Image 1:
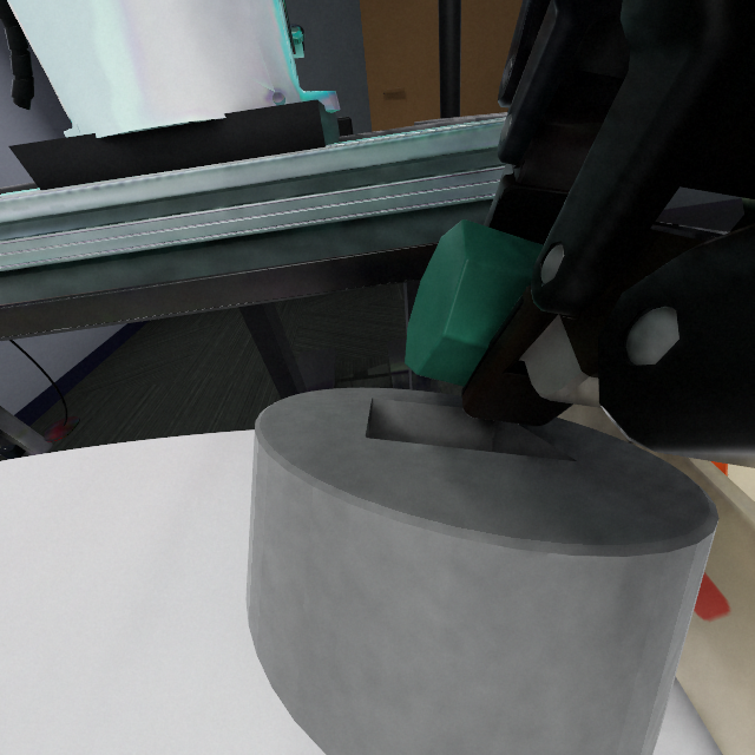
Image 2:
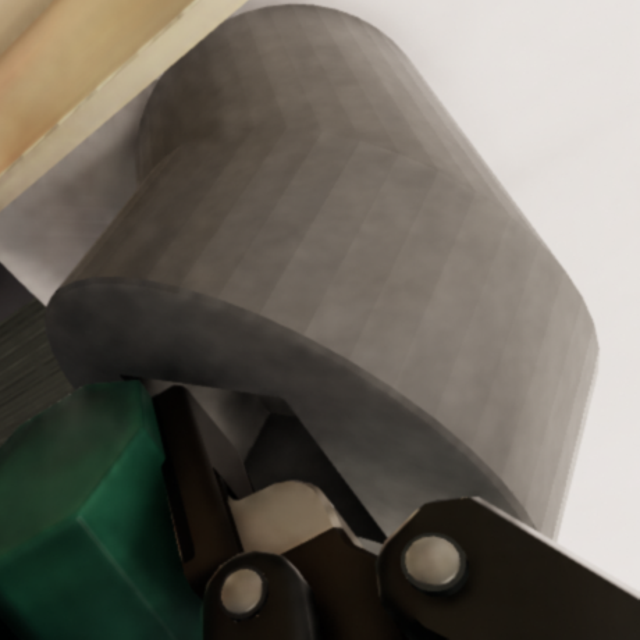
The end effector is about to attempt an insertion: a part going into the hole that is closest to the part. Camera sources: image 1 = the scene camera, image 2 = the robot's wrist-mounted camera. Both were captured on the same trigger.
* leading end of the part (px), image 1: (476, 386)
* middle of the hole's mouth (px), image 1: (448, 421)
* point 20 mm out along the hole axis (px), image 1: (459, 344)
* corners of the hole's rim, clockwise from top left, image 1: (372, 398), (499, 411), (577, 461), (363, 437)
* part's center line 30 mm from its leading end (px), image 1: (513, 278)
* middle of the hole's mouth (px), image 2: (248, 455)
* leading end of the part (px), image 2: (173, 463)
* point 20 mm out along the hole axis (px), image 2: (196, 556)
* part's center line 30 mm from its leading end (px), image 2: (68, 610)
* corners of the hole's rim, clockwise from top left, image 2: (117, 372), (283, 398), (397, 549), (225, 494)
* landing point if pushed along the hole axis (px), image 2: (196, 422)
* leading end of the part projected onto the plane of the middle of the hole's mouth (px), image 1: (471, 417)

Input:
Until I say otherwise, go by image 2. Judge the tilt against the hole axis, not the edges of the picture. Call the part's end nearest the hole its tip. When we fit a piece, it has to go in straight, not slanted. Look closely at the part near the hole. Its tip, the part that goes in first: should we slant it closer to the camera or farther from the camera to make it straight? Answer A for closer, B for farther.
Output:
A

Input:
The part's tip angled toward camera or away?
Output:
away

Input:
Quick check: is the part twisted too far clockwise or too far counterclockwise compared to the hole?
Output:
counterclockwise

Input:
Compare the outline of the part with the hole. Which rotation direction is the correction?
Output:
Clockwise

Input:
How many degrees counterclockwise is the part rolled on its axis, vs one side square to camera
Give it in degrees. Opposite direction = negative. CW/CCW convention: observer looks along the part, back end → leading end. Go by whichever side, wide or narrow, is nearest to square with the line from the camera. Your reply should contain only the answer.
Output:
-34

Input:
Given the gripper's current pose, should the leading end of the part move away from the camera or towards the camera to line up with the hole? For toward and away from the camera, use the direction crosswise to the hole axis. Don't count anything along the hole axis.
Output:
away

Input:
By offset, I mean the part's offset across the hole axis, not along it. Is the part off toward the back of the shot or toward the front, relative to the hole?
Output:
Toward the front
